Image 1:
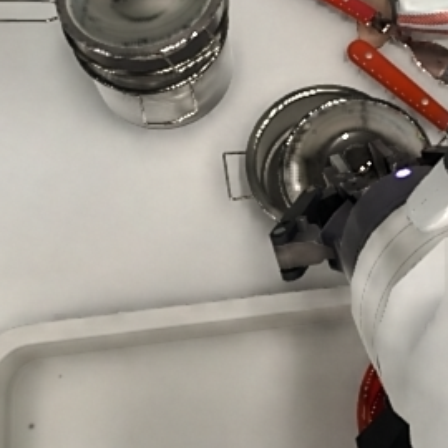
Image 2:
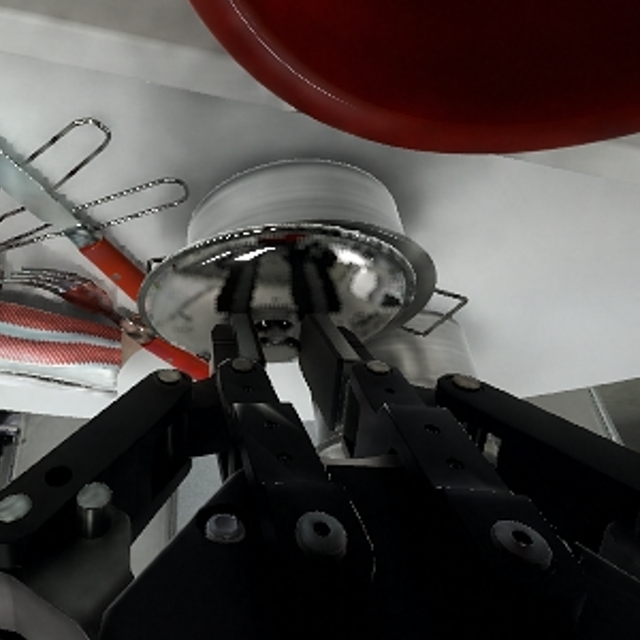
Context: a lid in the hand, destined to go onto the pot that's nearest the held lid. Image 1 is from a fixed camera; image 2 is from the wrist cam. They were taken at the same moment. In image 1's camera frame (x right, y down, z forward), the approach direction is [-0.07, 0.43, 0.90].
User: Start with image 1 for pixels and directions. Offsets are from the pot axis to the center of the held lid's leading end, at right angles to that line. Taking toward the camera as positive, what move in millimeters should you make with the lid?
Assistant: -11 mm
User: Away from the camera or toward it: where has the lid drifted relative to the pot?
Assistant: Toward it
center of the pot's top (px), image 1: (326, 157)
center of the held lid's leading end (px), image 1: (357, 168)
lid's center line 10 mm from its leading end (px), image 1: (357, 162)
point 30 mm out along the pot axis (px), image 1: (326, 139)
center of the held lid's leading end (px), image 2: (269, 303)
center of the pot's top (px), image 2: (297, 304)
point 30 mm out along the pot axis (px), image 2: (306, 377)
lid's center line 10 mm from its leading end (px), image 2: (272, 328)
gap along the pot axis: 9 mm
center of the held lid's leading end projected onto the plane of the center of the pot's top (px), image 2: (267, 281)
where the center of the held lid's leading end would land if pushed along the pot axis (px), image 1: (357, 173)
